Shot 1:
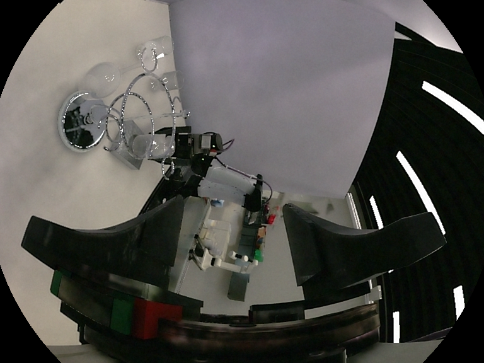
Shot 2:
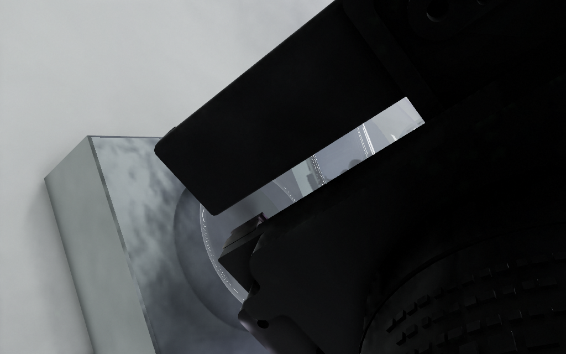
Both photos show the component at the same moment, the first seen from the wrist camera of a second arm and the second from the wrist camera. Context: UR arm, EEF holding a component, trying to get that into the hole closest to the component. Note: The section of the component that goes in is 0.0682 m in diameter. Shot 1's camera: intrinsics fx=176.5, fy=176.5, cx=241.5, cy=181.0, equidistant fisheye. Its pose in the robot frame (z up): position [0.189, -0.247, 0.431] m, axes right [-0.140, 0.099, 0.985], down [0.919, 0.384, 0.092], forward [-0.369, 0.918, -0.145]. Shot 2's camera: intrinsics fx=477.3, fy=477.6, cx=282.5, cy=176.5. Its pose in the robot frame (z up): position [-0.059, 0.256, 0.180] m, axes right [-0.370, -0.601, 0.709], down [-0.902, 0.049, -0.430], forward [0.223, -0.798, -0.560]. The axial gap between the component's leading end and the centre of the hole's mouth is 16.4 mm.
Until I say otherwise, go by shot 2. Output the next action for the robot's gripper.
Move the component 3.7 mm away from the camera. Then slide it straight in.
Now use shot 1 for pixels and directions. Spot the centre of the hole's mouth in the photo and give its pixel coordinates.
(135, 146)
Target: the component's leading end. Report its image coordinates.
(140, 146)
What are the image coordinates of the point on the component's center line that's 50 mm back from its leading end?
(152, 146)
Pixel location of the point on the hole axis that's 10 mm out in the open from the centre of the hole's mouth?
(137, 146)
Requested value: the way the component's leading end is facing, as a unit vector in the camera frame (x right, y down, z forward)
[-0.98, -0.09, 0.16]
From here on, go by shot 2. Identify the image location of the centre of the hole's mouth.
(243, 247)
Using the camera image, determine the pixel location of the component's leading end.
(265, 237)
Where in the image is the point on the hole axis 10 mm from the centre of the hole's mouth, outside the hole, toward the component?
(259, 239)
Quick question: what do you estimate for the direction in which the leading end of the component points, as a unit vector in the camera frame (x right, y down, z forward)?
[-0.72, 0.44, 0.54]
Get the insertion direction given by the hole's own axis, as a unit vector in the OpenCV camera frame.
[-0.71, 0.43, 0.56]
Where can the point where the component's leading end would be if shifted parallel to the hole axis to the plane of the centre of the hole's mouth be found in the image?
(239, 251)
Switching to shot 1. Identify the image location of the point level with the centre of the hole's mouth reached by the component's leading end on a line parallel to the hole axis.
(136, 146)
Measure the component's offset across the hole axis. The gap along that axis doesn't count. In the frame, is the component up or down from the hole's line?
It's down from the line in the frame.
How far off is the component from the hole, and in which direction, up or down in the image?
0.8 mm down
